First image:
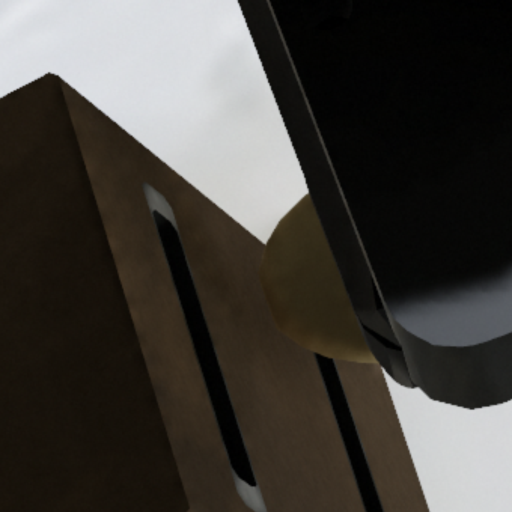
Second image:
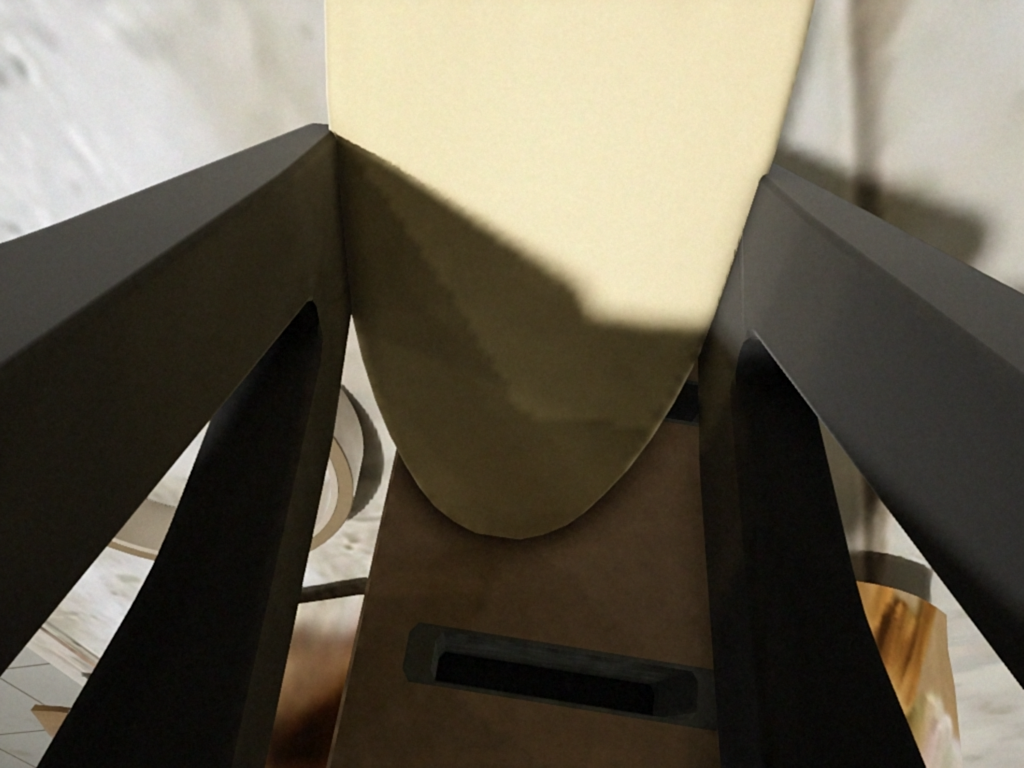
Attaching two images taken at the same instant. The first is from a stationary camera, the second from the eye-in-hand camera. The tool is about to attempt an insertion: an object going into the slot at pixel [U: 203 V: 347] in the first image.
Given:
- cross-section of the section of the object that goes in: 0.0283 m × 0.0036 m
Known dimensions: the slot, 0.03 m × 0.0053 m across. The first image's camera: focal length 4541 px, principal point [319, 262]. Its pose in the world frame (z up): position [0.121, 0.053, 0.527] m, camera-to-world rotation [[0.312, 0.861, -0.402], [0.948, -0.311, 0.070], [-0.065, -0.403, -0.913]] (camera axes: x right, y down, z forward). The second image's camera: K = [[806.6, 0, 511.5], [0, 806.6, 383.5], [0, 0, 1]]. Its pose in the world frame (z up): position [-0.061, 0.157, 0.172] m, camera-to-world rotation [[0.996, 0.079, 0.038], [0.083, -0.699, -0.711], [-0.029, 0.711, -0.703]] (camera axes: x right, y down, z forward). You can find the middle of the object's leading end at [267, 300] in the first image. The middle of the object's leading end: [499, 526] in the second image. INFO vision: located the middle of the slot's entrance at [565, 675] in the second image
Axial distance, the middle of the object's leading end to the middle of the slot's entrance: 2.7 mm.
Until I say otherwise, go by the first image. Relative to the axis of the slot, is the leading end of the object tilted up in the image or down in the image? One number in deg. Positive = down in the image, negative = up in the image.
-9
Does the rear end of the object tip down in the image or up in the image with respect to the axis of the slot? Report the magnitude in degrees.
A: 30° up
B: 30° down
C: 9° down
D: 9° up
C
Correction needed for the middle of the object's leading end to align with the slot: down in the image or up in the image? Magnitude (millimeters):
1.3 mm down
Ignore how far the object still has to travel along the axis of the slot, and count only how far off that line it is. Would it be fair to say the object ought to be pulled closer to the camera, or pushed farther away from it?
pulled
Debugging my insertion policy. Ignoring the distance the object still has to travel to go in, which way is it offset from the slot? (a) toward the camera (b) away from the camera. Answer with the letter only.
b
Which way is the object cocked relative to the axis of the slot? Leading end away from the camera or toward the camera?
Toward
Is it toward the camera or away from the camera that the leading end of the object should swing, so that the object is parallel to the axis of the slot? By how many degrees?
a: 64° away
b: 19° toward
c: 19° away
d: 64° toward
c
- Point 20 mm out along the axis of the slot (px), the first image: [387, 255]
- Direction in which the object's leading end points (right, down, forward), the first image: [-0.95, 0.31, -0.08]
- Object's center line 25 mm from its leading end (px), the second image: [518, 373]
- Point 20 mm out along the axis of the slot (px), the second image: [593, 658]
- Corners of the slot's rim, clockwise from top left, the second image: [437, 630], [698, 672], [696, 722], [428, 679]
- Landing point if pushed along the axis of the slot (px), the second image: [498, 532]
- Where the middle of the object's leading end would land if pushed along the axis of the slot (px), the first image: [243, 312]
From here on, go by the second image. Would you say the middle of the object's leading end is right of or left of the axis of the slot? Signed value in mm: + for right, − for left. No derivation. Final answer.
-7.7
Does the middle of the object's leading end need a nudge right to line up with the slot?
Yes
